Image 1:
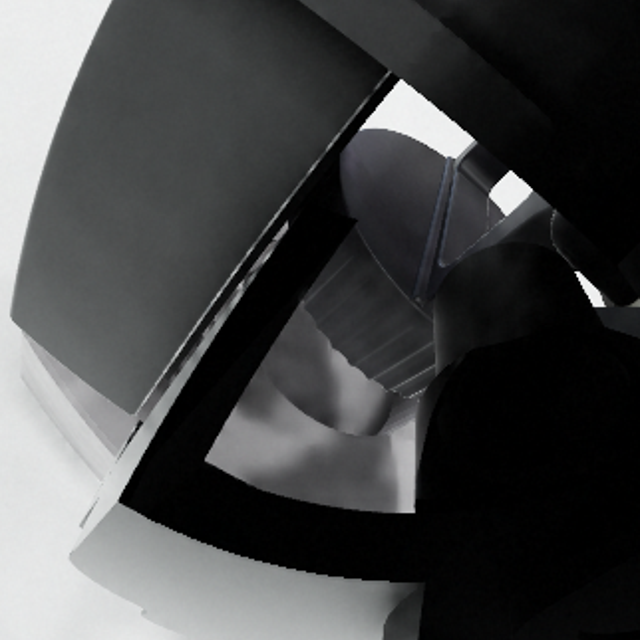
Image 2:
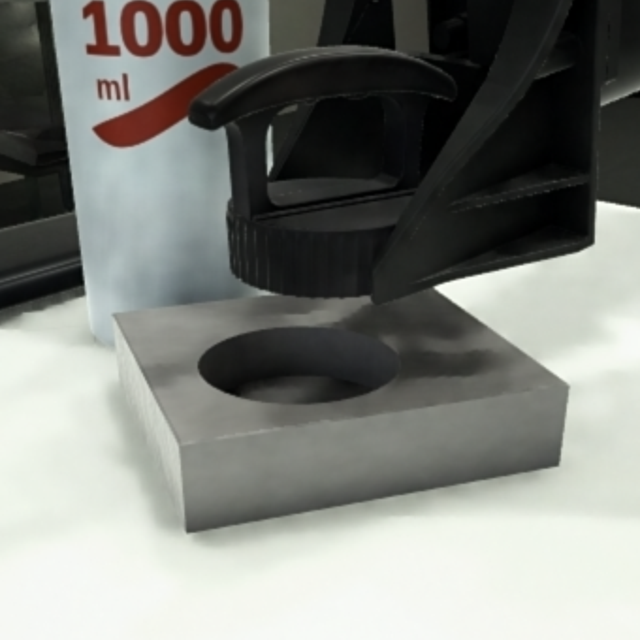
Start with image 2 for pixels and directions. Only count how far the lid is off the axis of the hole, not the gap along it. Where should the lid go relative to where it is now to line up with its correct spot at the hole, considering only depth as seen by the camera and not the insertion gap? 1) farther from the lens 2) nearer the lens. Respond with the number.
2
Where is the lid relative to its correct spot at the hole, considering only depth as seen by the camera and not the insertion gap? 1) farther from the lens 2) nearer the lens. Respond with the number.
1
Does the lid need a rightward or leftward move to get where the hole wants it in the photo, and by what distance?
Leftward, 11 mm
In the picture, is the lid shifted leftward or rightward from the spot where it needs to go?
It's shifted rightward.
